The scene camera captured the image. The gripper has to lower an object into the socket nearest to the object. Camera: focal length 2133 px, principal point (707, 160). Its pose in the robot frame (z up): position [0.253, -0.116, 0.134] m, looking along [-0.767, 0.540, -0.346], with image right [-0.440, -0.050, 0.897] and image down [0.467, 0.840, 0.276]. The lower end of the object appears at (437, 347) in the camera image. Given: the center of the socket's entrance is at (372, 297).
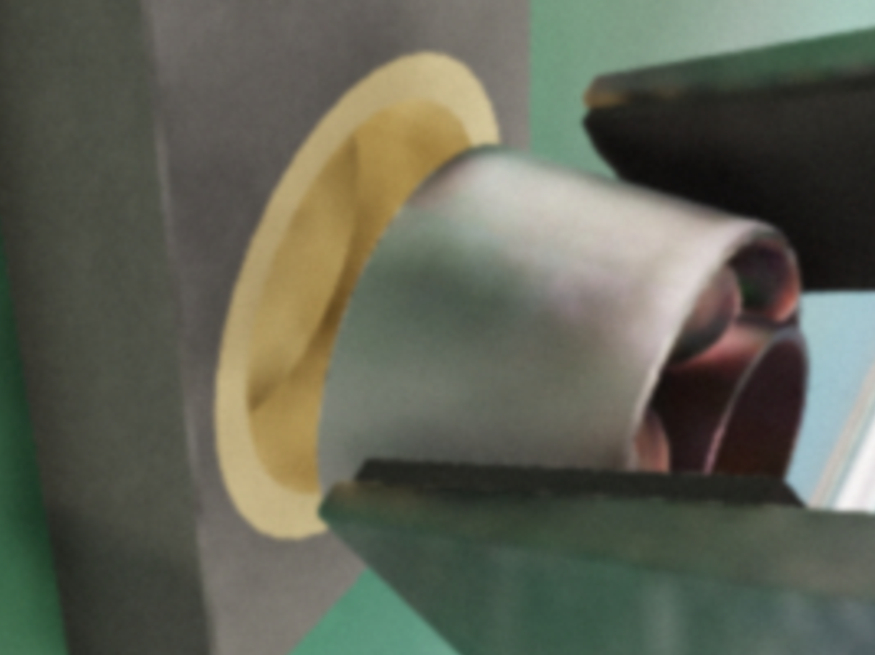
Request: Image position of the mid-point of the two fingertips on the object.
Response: (552, 372)
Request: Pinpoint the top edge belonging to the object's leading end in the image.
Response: (509, 147)
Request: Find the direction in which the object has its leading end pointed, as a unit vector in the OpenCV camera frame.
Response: [-0.90, -0.26, 0.35]
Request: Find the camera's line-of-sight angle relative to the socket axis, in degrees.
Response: 62 deg
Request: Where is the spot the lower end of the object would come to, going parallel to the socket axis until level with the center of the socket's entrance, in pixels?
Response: (324, 306)
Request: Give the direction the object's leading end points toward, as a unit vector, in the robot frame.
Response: [0.00, 0.01, -1.00]
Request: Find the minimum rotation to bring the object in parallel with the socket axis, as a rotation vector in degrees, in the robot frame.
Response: [-1, 0, 0]
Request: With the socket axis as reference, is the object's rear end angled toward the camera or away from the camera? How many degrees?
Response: 0 deg
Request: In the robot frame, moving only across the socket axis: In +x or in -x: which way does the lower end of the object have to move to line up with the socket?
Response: -x
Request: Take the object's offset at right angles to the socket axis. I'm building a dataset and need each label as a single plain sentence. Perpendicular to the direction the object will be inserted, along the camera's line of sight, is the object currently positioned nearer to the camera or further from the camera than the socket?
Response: It is positioned nearer to the camera.
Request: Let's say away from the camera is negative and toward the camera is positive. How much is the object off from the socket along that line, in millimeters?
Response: +9.6 mm
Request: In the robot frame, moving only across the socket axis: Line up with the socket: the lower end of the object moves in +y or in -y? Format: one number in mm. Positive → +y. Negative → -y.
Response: +4.4
